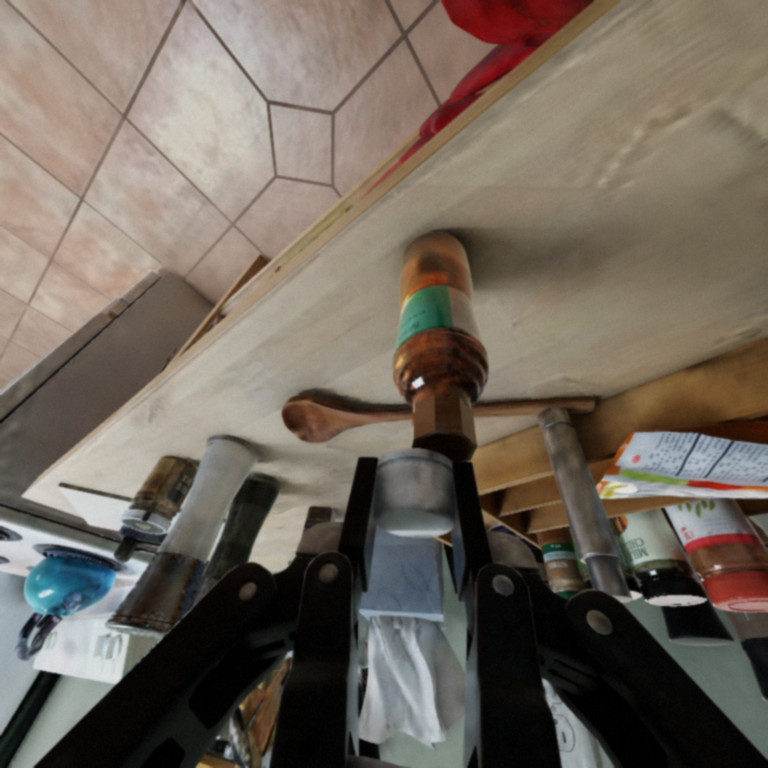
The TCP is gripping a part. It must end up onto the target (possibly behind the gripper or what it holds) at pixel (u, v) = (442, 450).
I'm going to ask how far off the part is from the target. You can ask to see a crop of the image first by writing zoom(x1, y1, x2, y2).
zoom(340, 380, 530, 570)
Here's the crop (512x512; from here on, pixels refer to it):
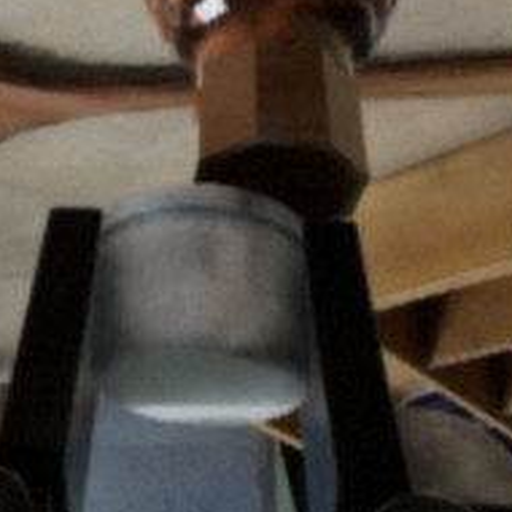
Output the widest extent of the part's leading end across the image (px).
217 px
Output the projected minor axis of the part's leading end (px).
106 px
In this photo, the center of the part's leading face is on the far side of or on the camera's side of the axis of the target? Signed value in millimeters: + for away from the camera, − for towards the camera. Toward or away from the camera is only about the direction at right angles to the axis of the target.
5.4
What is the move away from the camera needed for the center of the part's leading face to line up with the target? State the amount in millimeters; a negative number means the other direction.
-5.4
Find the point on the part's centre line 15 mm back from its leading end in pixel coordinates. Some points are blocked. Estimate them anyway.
(199, 348)
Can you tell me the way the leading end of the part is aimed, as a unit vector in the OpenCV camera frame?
[0.08, -0.73, 0.68]
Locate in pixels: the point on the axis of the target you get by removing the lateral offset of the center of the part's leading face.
(278, 221)
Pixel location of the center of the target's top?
(277, 189)
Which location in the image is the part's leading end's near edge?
(197, 181)
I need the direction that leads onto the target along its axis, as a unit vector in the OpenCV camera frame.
[0.09, -0.72, 0.69]
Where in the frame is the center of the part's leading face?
(201, 240)
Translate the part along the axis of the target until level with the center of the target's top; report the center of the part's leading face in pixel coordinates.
(202, 208)
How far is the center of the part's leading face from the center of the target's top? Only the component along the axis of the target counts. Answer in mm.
5.0 mm
